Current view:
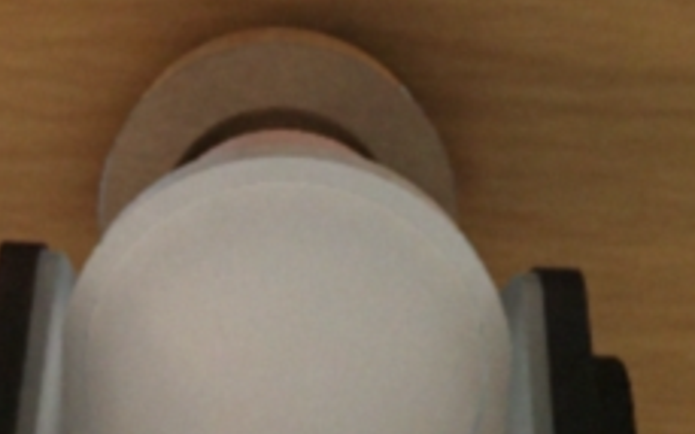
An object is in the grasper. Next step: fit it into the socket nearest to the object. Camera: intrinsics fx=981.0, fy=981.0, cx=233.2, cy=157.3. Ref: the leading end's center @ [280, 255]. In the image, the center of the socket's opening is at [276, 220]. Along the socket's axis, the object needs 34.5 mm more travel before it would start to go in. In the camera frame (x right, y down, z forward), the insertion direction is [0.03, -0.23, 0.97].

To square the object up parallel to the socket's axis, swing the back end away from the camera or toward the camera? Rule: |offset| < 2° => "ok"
ok
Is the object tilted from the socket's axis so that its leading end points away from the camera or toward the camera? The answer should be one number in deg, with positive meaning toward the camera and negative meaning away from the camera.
-1
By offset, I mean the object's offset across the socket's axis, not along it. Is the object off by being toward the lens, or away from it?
Toward the lens, 4 mm.
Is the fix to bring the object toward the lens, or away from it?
Away from the lens, 4 mm.
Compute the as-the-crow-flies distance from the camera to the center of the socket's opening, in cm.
20.5 cm
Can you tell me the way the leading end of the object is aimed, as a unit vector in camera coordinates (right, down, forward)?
[0.04, -0.21, 0.98]
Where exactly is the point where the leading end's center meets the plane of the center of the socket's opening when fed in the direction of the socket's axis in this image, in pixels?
[277, 200]
